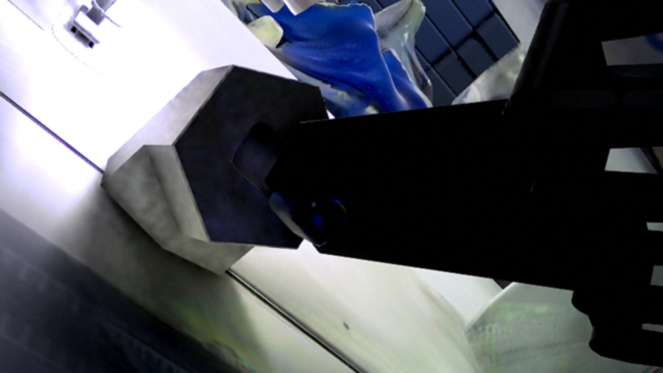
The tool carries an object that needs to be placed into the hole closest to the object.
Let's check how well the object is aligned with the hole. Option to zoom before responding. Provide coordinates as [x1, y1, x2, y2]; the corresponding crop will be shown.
[140, 60, 380, 300]
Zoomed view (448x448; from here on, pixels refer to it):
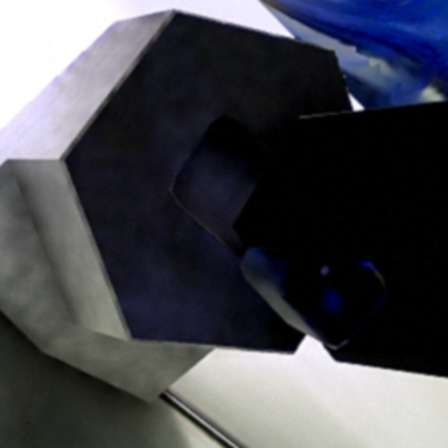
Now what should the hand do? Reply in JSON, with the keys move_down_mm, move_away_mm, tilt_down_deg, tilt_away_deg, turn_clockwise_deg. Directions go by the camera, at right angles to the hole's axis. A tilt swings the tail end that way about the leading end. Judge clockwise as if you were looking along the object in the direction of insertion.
{"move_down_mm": -11.7, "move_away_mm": -3.4, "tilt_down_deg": -9, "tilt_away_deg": 1, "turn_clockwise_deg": -5}
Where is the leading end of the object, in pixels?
(291, 267)
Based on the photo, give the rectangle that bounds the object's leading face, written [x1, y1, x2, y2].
[229, 199, 350, 332]
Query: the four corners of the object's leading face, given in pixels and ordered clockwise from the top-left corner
(288, 199), (350, 270), (294, 332), (229, 263)
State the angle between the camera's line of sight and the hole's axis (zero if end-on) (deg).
28.4
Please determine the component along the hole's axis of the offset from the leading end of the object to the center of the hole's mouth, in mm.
14
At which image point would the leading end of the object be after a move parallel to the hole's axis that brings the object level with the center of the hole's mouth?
(248, 260)
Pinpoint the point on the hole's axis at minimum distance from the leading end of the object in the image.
(280, 190)
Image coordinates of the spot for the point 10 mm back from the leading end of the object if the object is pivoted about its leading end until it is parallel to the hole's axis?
(326, 272)
